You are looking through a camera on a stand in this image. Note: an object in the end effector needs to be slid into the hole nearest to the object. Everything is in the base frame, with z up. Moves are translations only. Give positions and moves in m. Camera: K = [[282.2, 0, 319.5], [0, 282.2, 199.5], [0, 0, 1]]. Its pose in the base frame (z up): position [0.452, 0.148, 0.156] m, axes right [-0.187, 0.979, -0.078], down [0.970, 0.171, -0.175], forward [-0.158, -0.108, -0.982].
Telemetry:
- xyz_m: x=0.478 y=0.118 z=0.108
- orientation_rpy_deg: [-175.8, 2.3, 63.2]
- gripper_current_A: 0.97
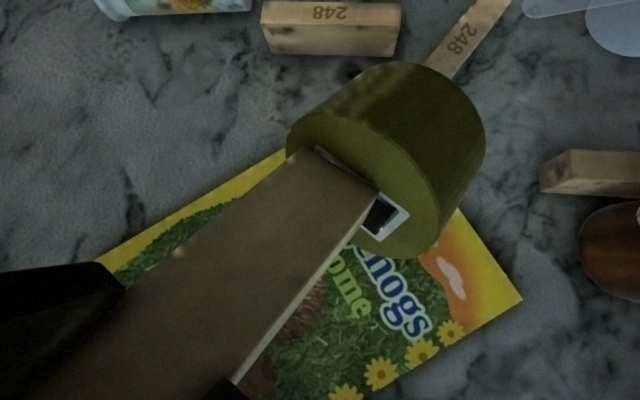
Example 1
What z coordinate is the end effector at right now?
0.108 m
